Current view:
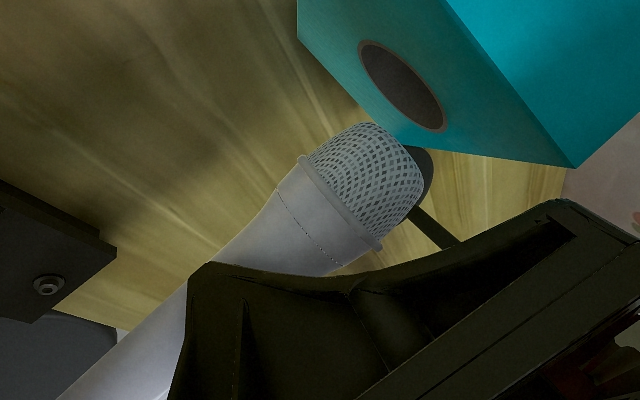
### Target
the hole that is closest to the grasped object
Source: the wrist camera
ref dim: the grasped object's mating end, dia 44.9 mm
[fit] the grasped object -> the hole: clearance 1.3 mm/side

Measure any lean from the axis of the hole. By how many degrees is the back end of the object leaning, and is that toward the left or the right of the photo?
4°, toward the left.

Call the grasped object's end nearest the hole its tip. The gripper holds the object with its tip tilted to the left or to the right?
The tip is tilted to the right.

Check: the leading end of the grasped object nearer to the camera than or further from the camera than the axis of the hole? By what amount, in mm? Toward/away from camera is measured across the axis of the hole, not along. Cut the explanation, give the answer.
11.1 mm nearer

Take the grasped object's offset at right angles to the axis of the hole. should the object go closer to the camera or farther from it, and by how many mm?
farther from the camera, 11.1 mm

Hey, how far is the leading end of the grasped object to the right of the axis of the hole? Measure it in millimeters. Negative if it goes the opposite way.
17.4

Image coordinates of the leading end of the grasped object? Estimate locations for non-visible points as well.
(399, 150)

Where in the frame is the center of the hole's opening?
(400, 89)

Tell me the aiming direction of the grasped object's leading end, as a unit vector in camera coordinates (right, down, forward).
[0.75, -0.65, -0.09]

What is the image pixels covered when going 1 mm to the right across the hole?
2.3

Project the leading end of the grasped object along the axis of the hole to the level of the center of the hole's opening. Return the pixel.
(436, 112)

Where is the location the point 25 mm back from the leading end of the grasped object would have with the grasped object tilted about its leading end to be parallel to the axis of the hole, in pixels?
(355, 193)
